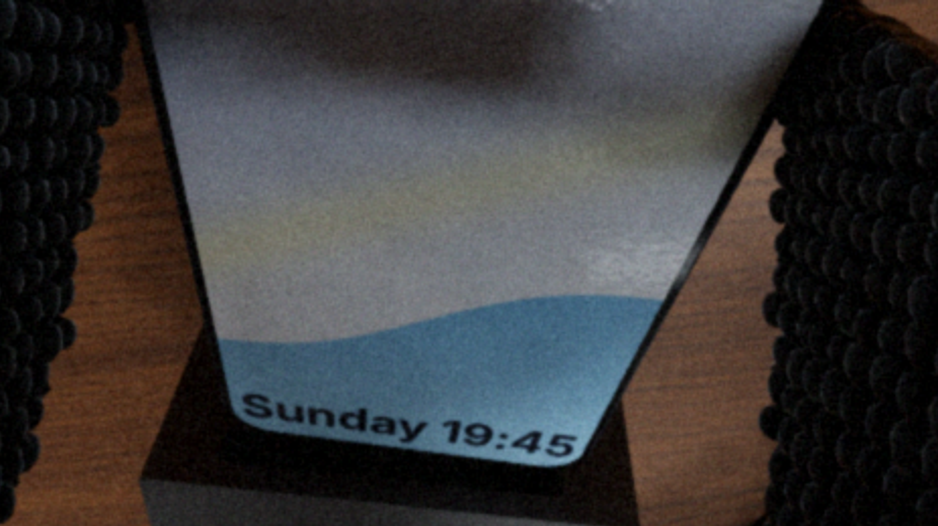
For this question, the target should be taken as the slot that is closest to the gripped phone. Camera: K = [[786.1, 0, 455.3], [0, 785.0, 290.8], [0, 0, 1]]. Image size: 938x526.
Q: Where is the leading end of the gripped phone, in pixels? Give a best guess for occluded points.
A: (407, 436)
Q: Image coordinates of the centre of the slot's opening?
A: (393, 462)
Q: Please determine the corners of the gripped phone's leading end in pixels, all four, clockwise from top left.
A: (259, 400), (558, 439), (558, 473), (250, 433)
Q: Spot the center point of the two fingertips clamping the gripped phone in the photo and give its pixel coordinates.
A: (471, 5)
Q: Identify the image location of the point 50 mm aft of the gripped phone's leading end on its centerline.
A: (427, 294)
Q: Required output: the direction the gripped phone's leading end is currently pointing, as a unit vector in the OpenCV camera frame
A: [-0.11, 0.61, 0.78]
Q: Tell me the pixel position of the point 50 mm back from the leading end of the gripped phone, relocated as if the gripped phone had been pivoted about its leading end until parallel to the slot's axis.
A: (428, 259)
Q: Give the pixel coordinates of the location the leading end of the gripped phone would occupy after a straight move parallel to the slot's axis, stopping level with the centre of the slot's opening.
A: (404, 463)
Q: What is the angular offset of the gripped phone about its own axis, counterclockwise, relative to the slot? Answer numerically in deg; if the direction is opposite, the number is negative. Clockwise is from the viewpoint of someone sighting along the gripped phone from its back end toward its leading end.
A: -1
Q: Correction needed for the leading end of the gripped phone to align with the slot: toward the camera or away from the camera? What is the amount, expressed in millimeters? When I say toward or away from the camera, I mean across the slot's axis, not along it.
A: Toward, 0.2 mm
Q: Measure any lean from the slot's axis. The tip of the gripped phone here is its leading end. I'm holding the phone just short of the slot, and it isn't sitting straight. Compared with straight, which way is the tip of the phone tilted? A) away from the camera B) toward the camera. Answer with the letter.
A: A
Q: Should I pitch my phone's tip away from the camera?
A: No.
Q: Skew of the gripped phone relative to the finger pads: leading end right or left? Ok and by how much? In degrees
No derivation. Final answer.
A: 0 degrees
